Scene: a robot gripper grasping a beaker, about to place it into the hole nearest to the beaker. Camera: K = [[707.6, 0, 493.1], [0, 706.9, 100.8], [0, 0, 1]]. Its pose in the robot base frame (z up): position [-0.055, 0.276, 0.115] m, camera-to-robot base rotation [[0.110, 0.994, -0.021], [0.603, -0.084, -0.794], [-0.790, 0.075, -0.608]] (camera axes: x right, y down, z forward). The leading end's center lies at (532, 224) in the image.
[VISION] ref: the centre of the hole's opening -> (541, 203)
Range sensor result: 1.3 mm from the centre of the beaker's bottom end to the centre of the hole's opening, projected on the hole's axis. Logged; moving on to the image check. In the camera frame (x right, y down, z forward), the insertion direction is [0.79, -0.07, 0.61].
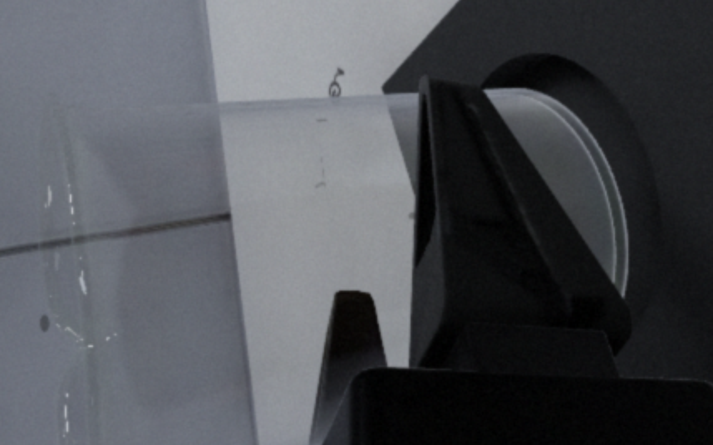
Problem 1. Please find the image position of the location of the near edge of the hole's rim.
(654, 175)
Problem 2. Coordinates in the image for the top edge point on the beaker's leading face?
(506, 96)
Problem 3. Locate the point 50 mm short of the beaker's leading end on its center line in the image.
(358, 259)
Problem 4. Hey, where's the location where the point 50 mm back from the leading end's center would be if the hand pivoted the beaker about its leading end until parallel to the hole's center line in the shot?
(360, 265)
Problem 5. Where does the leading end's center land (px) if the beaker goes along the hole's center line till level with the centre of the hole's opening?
(536, 223)
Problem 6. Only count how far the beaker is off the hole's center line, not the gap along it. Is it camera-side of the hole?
No.
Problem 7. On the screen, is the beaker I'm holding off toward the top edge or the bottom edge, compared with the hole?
bottom
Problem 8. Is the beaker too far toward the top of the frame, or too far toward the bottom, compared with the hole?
Too far toward the bottom
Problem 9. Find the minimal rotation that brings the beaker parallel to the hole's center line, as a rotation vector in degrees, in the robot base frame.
[-1, 1, 0]
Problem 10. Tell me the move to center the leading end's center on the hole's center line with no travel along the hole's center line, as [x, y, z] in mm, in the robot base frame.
[-5.5, 3.1, 0.0]
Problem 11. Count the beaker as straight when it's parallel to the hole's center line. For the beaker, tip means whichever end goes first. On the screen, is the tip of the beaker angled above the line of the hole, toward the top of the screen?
No
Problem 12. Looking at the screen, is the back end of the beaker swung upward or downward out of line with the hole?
upward
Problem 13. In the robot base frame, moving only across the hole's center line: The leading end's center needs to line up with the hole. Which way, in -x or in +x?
-x
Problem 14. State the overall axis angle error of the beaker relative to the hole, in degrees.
2°
